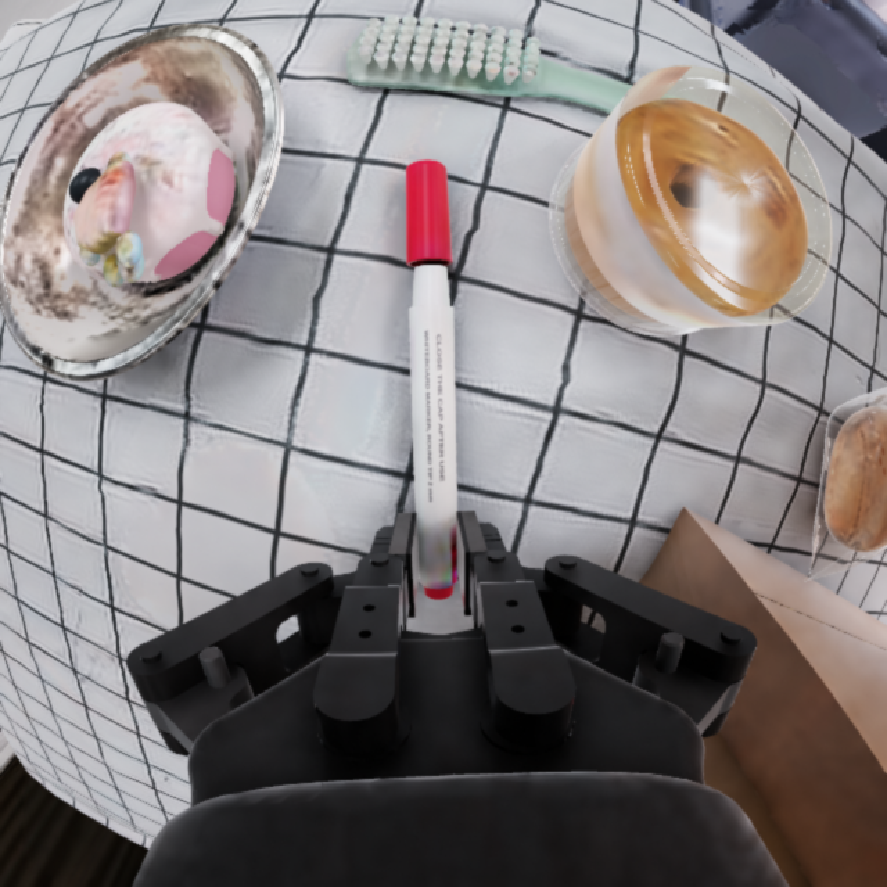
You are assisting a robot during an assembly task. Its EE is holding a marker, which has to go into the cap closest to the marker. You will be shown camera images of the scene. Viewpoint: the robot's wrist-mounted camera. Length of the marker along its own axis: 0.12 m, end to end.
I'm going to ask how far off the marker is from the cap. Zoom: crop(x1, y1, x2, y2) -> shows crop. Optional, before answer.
crop(340, 220, 530, 410)
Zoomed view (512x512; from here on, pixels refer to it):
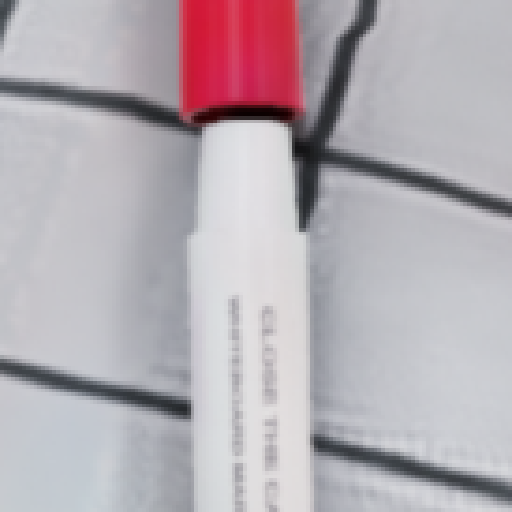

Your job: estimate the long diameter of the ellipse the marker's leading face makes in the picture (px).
88

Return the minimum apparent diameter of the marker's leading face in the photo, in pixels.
19

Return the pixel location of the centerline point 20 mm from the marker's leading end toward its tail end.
(248, 282)

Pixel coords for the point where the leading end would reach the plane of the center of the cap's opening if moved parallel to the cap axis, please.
(244, 113)

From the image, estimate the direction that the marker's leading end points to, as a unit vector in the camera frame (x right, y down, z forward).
[-0.02, -0.98, -0.18]

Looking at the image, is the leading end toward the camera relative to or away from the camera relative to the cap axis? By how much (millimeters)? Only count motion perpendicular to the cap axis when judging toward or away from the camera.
Hard to tell from this view: somewhere between 10 mm toward and 0 mm. I'd look again from closer, or from another side.

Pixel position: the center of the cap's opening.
(242, 116)

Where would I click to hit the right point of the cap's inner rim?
(295, 114)

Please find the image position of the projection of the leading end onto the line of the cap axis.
(243, 130)

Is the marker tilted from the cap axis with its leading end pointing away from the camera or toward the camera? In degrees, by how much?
1 degree away

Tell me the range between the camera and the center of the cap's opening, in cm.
15.4 cm

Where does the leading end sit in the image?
(245, 128)
